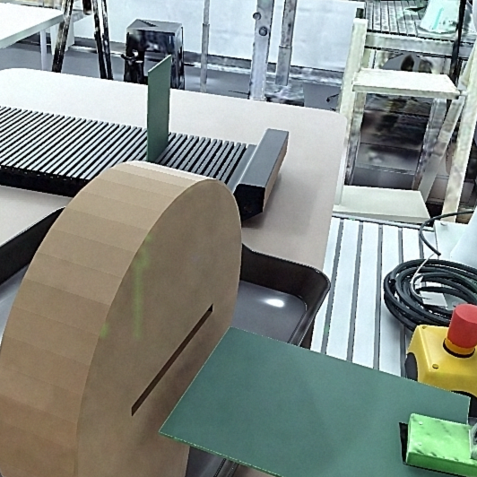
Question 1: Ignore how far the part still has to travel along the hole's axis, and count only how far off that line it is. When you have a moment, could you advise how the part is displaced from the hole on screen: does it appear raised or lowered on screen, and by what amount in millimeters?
Lowered, 5.8 mm
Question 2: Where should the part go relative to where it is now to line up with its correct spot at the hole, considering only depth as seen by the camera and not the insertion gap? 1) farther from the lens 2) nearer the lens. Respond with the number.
2
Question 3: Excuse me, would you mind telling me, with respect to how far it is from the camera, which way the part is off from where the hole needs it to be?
Too far from the camera
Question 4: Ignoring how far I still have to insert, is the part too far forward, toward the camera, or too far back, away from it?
It's too far back.
